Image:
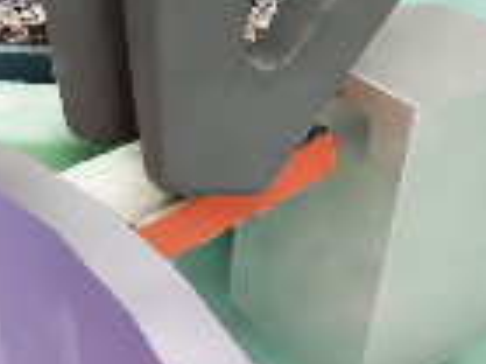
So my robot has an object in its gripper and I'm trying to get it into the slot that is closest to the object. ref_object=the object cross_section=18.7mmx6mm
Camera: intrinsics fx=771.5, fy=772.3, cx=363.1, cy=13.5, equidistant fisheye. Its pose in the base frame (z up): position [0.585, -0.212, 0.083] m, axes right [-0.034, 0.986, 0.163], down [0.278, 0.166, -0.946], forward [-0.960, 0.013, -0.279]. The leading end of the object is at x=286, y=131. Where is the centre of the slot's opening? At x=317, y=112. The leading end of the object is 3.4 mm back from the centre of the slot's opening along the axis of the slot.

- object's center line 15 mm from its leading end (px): x=194, y=175
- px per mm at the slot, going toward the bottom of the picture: 7.6
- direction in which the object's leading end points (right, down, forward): [0.68, -0.27, 0.68]
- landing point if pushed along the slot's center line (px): x=306, y=126
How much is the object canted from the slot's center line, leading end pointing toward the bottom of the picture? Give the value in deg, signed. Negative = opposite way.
-11
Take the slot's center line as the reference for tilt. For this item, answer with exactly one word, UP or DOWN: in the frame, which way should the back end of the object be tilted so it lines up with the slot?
UP
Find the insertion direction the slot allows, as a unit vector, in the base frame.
[-0.71, 0.70, 0.00]
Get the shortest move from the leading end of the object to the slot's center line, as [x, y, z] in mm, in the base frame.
[1.1, 1.1, 2.9]
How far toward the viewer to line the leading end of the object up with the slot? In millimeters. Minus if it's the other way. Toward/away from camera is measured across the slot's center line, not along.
3
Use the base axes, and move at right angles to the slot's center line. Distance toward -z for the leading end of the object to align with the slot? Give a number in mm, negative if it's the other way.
-3
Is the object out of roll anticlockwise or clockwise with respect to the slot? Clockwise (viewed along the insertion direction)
anticlockwise
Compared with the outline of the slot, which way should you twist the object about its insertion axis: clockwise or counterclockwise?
Twist it clockwise.
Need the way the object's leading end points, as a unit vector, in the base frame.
[-0.75, 0.64, 0.17]
